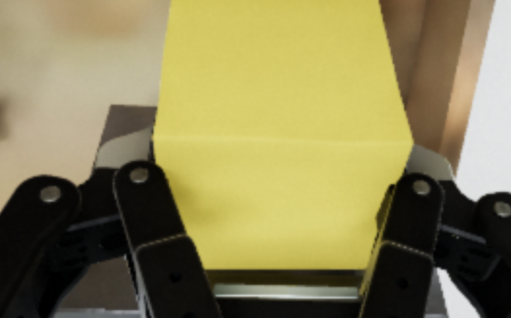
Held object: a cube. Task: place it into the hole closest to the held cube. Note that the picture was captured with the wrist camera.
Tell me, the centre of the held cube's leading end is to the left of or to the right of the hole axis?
Left
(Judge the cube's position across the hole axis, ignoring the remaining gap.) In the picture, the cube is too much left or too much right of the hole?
Too much left
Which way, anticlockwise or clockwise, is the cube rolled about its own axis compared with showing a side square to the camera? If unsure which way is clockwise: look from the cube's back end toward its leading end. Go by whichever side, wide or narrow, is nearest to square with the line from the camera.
Anticlockwise
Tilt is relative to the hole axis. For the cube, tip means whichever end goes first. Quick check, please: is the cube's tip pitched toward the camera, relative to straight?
No
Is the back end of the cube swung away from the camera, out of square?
No
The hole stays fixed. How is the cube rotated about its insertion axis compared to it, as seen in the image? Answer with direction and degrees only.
counterclockwise 2 degrees
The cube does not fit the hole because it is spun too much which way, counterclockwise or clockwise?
counterclockwise
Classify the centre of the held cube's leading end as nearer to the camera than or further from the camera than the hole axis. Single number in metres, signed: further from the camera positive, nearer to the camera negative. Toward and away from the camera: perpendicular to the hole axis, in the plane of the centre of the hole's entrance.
-0.0004
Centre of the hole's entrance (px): (273, 194)
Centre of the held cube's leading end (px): (266, 188)
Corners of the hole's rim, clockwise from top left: (190, 127), (354, 133), (376, 276), (170, 271)
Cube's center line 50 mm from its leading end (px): (277, 80)
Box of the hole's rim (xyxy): [170, 127, 376, 276]
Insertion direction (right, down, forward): [-0.07, 0.73, 0.68]
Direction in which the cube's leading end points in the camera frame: [-0.08, 0.66, 0.74]
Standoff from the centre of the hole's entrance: 0.0029 m
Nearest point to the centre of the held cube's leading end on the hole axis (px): (274, 188)
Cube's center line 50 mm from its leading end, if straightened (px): (275, 69)
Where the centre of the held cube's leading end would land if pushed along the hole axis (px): (266, 194)
